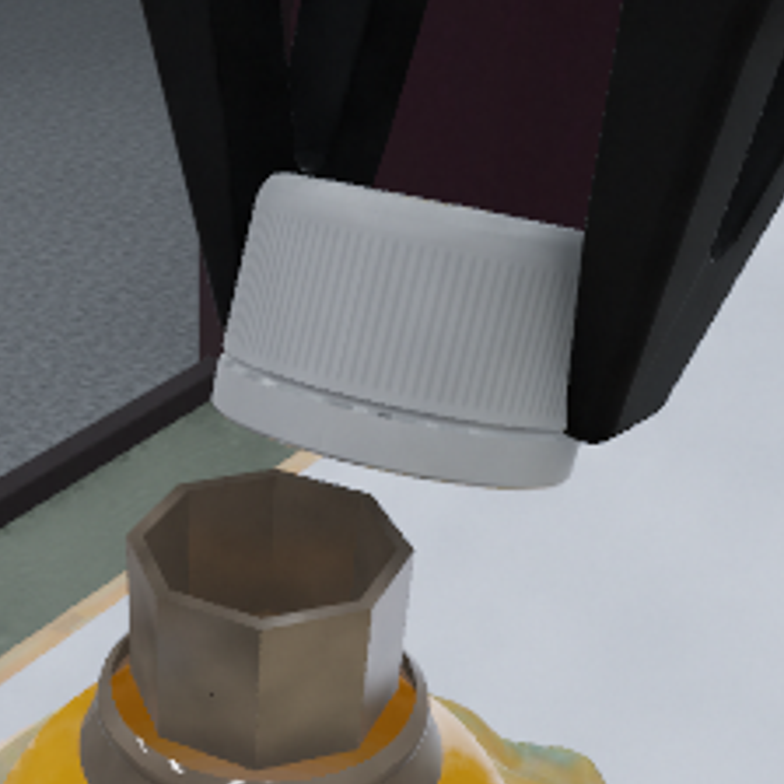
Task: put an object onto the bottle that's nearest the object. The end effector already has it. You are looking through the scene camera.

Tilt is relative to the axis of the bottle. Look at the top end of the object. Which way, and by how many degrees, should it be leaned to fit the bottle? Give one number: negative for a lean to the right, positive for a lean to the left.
+8°
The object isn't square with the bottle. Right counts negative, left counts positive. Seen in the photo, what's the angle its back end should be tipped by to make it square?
8°
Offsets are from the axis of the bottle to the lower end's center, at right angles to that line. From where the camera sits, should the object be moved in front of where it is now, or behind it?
in front
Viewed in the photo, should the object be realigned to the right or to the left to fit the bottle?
Left
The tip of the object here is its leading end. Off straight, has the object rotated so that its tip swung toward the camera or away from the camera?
Toward the camera
